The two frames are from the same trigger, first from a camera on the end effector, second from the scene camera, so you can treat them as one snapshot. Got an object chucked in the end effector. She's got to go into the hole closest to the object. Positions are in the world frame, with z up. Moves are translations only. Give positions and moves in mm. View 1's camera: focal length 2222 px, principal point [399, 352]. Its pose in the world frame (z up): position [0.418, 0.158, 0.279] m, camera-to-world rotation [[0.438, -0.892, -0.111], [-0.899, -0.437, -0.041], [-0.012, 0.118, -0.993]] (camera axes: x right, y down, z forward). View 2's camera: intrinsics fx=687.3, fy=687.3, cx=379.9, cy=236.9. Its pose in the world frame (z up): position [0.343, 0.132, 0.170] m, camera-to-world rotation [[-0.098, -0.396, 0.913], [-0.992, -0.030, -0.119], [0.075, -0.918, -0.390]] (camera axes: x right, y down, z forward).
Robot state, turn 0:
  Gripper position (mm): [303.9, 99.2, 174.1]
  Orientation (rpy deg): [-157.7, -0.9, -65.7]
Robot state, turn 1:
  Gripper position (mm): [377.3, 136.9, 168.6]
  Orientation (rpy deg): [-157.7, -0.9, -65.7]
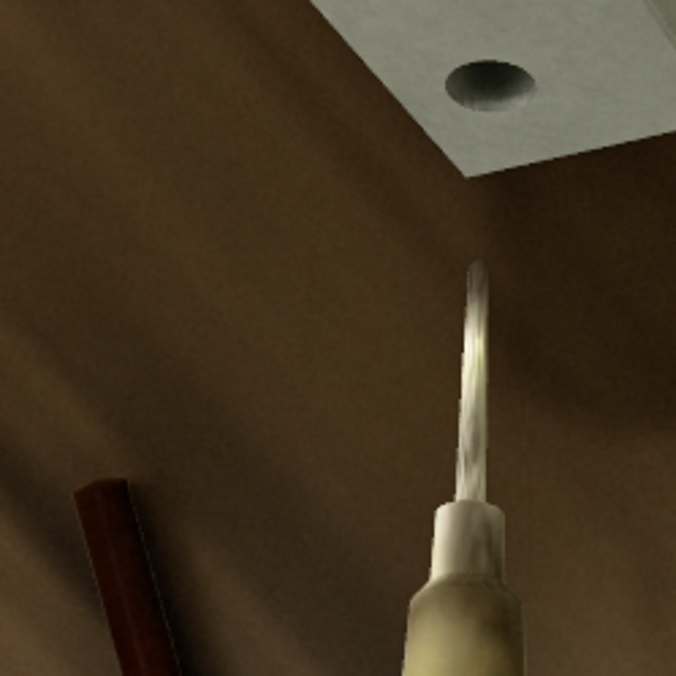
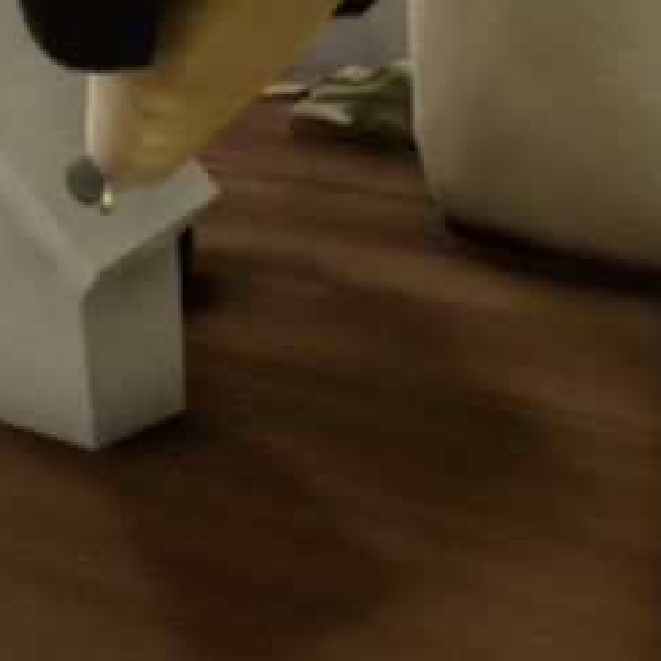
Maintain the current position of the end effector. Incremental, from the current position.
[0.0, 0.0, 0.0]
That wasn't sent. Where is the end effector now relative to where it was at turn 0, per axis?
[73.4, 37.7, -5.5]
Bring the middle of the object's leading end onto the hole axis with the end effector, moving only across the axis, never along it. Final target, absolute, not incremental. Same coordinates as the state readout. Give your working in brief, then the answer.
Now at [377.3, 136.9, 168.6]
Move by [2.9, 1.0, 4.6]
x: 377.3 + 2.9 = 380.2
y: 136.9 + 1.0 = 137.9
z: 168.6 + 4.6 = 173.2
Answer: [380.2, 137.9, 173.2]
